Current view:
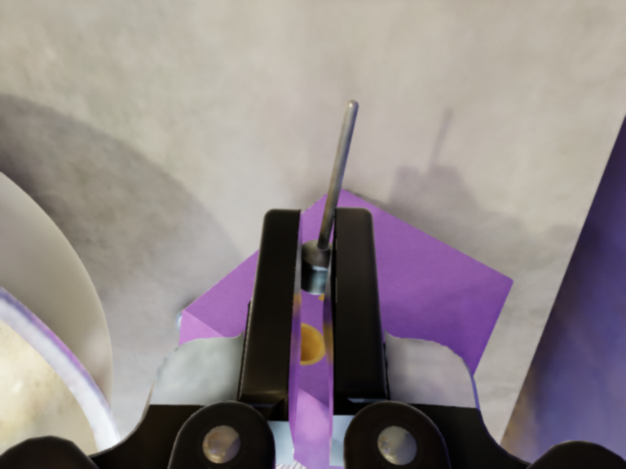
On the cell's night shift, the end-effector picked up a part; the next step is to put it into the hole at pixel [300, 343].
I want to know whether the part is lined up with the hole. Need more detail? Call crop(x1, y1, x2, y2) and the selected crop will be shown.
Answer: crop(80, 99, 450, 469)
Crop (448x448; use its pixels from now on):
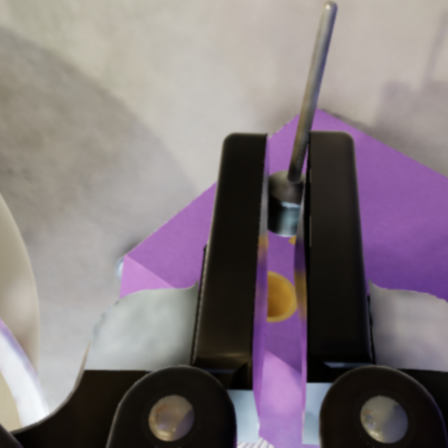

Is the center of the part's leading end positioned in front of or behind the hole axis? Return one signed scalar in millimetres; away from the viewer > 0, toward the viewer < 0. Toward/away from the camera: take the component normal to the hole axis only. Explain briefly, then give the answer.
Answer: Leading end at [284, 222], hole at [267, 295]
Gap along the axis ≈ 27.6 mm
Pushed straight in, it lands at [251, 323]
Its miss has a component of 31.7 px toward the viewer
Scale that way ≈ 4.13 px/mm
Offset = 31.7 / 4.13 = 7.7 mm
So: -7.7
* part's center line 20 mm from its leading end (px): [305, 121]
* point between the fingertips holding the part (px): [288, 169]
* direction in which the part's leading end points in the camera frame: [-0.15, 0.78, 0.60]
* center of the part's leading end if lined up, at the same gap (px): [300, 195]
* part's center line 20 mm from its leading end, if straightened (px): [315, 125]
